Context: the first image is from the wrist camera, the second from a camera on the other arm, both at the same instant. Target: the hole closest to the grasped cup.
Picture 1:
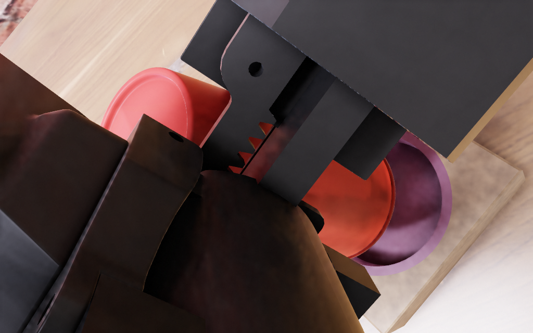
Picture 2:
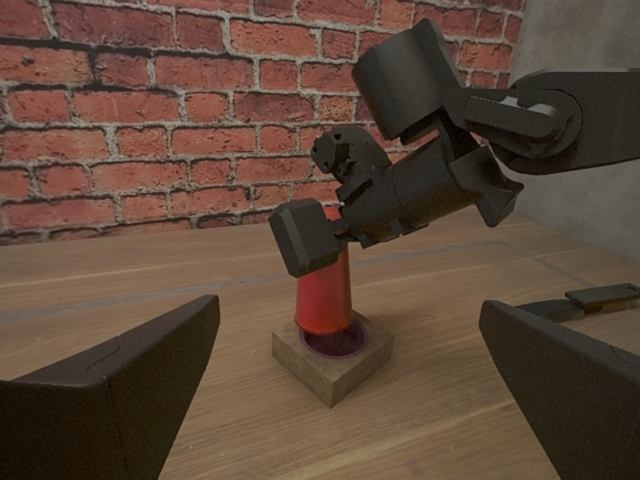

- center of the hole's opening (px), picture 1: x=372, y=198
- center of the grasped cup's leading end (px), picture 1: x=333, y=195
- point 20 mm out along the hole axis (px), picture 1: x=360, y=195
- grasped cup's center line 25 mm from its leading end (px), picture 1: x=311, y=189
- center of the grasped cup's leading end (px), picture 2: x=323, y=317
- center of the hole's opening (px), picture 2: x=334, y=333
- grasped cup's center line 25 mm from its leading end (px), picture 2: x=323, y=300
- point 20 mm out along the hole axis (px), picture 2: x=335, y=321
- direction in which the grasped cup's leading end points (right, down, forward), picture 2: [0.01, 0.93, 0.37]
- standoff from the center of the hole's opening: 24.0 mm
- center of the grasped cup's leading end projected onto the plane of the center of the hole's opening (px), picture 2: x=322, y=332
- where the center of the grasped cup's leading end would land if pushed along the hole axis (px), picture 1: x=349, y=199
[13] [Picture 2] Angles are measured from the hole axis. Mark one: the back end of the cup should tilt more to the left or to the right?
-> right
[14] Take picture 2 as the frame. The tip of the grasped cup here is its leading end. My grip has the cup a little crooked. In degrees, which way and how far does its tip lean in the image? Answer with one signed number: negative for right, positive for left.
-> -4°
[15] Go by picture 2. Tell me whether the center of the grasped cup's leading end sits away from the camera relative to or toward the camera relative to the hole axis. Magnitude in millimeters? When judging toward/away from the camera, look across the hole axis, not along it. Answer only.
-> 0.6 mm away
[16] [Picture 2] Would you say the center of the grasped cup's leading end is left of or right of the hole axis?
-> left
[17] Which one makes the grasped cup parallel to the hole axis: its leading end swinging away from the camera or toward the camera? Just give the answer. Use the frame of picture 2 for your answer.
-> away
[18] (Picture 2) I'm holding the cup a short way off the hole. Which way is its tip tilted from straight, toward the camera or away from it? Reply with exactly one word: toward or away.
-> toward
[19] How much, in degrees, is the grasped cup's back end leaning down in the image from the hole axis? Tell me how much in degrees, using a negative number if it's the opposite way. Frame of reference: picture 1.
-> -1
